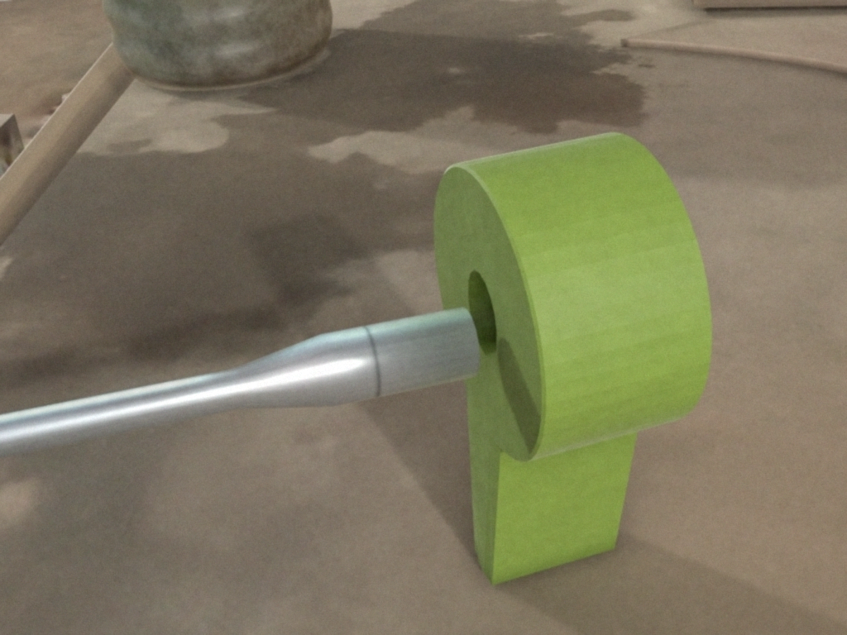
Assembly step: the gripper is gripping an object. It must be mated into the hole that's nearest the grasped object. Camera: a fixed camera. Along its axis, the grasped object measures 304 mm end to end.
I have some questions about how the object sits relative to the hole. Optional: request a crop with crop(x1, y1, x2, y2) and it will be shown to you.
crop(230, 120, 580, 470)
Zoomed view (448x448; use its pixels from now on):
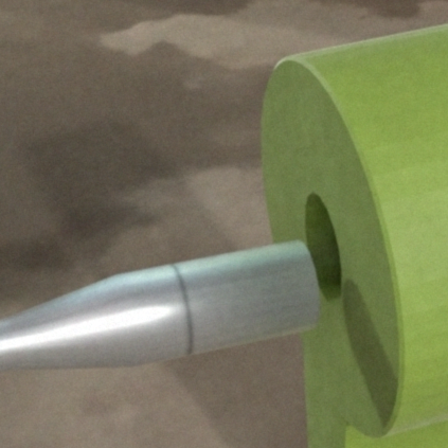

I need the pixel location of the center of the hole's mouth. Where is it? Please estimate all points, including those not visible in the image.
(322, 249)

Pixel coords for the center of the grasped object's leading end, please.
(306, 284)

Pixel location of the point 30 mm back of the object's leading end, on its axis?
(124, 325)

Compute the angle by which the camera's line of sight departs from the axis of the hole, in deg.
74°

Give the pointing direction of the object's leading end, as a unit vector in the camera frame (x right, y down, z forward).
[0.95, -0.21, 0.24]

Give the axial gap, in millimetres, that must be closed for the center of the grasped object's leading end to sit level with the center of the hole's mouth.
5.4 mm

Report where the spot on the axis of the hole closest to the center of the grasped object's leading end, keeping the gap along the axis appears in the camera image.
(291, 256)

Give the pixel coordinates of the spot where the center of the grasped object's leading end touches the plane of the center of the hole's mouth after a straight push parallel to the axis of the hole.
(338, 276)

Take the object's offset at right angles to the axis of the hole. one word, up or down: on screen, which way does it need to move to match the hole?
up

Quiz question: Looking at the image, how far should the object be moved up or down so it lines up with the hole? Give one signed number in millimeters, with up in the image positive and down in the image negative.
+4.9 mm

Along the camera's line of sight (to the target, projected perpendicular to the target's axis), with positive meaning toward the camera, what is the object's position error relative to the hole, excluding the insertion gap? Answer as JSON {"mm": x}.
{"mm": 4.8}

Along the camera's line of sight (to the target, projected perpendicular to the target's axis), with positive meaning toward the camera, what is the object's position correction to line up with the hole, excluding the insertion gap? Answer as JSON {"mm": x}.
{"mm": -4.8}

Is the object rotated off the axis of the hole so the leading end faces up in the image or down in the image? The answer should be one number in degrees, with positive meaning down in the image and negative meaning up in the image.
1
